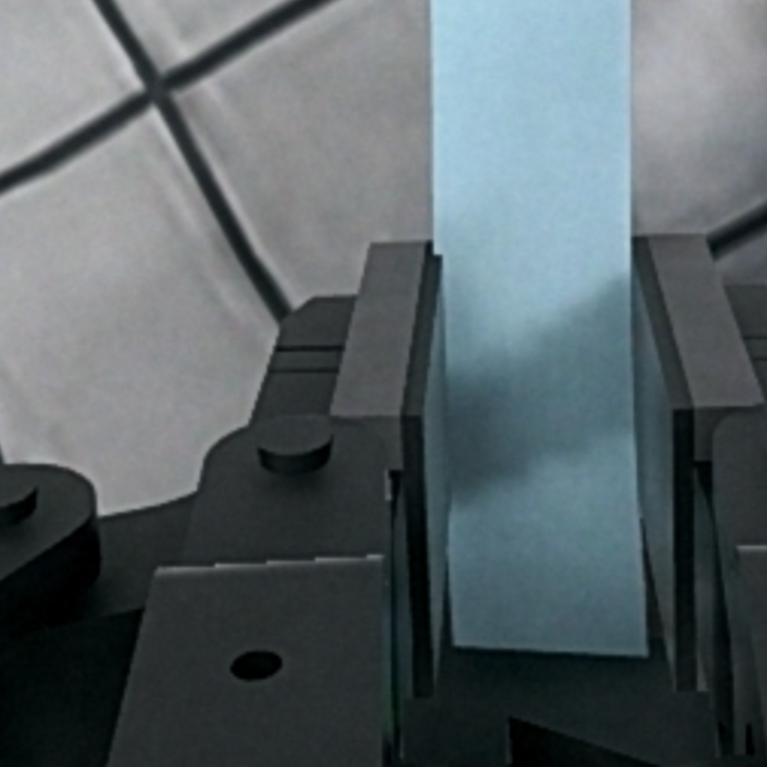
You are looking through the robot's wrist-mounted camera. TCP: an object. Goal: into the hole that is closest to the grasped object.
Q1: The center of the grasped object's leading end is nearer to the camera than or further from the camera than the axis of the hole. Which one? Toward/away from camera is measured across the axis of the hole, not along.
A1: nearer

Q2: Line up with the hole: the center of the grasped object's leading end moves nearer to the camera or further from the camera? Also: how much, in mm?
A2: 4 mm further

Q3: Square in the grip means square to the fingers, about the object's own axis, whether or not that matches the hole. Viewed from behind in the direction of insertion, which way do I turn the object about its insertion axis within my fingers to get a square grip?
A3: Anticlockwise

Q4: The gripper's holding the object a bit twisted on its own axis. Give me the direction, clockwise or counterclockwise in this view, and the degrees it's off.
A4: Clockwise, 7°

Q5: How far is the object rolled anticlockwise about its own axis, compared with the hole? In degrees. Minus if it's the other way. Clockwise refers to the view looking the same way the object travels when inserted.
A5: -6

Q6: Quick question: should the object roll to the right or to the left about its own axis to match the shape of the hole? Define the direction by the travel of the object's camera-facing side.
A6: right
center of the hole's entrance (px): [553, 590]
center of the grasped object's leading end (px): [553, 601]
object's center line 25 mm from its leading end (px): [547, 349]
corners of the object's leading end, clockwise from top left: [468, 552], [652, 561], [645, 656], [444, 645]
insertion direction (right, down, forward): [0.04, 0.98, 0.18]
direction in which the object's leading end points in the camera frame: [0.03, 0.98, 0.20]
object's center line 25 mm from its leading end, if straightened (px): [542, 347]
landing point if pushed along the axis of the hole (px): [553, 615]
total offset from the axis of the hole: 4 mm
